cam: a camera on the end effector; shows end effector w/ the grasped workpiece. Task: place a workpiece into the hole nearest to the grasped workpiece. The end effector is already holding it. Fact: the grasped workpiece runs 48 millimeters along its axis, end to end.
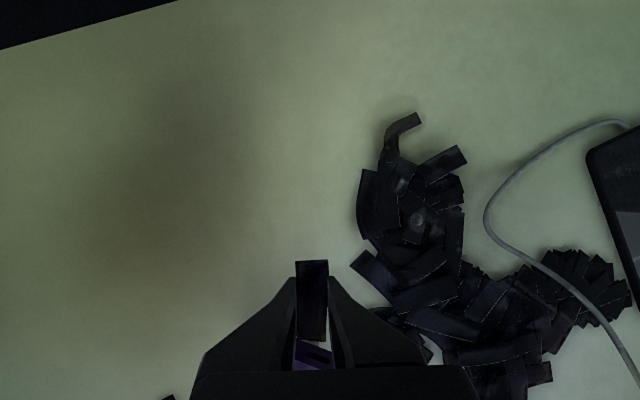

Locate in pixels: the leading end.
x=311, y=340
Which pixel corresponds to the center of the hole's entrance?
x=313, y=355
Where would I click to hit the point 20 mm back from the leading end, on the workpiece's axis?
x=312, y=309
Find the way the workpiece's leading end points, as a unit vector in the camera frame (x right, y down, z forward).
[-0.04, 0.93, 0.36]
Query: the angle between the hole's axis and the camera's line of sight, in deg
44.7
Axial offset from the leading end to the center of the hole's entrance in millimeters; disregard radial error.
3 mm
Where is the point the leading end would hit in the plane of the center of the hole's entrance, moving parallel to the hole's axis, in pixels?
x=309, y=344
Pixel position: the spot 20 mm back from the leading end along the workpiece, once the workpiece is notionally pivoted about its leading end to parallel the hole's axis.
x=322, y=311
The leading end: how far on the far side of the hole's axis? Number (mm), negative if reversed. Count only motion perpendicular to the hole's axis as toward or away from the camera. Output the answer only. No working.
6
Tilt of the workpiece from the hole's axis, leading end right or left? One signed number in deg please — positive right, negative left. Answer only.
14.7
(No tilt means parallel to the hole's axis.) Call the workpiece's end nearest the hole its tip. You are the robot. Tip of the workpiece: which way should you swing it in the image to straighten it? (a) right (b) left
b
